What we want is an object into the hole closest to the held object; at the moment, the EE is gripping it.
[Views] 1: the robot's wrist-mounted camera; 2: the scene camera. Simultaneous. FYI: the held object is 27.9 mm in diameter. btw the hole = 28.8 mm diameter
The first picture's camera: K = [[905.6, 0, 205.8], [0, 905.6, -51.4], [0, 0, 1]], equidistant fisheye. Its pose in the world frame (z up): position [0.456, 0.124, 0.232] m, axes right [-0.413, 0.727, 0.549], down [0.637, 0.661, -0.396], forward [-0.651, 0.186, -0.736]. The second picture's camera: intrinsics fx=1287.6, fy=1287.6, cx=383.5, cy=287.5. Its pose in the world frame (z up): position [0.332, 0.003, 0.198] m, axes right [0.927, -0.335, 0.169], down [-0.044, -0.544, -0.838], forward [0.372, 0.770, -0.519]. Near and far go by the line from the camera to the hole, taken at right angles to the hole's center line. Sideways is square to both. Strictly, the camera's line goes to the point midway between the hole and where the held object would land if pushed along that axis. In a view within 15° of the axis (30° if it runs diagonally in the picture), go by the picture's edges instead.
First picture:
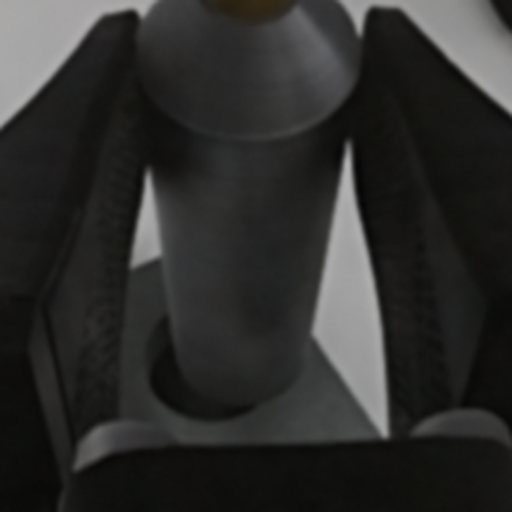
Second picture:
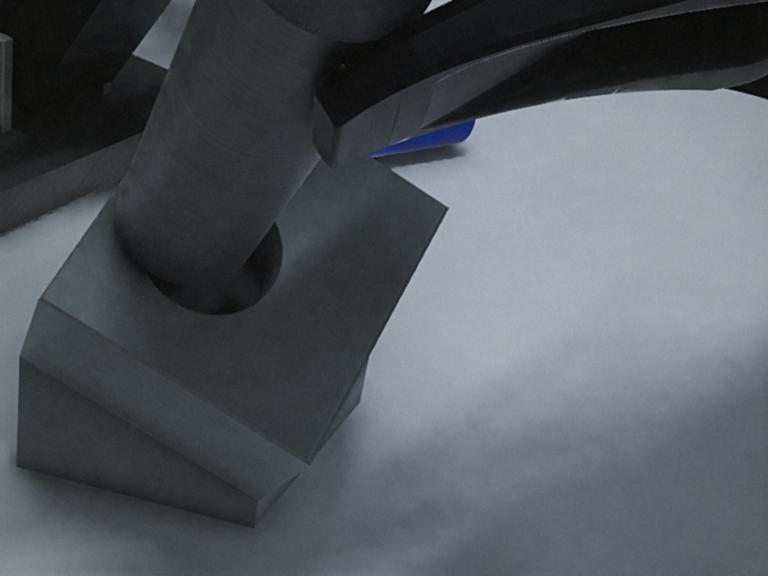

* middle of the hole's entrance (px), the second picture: (211, 245)
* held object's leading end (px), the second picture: (187, 220)
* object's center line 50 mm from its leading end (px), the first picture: (244, 237)
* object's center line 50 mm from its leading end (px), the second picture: (247, 109)
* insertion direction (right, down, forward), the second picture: [-0.34, 0.32, 0.89]
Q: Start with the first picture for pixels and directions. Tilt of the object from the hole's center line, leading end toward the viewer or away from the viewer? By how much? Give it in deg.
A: toward, 1°
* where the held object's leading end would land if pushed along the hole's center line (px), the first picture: (241, 349)
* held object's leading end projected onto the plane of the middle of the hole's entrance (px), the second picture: (186, 222)
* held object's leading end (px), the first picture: (241, 347)
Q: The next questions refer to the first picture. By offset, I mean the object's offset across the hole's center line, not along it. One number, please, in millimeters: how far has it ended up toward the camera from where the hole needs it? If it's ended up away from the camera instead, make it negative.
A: -2.1 mm
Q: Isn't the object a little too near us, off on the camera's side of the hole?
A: No
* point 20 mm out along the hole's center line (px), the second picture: (236, 207)
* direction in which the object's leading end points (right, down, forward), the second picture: [-0.33, 0.31, 0.89]
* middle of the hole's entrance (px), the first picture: (211, 358)
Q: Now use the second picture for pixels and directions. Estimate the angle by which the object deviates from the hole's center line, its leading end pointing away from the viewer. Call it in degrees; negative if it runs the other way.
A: 1
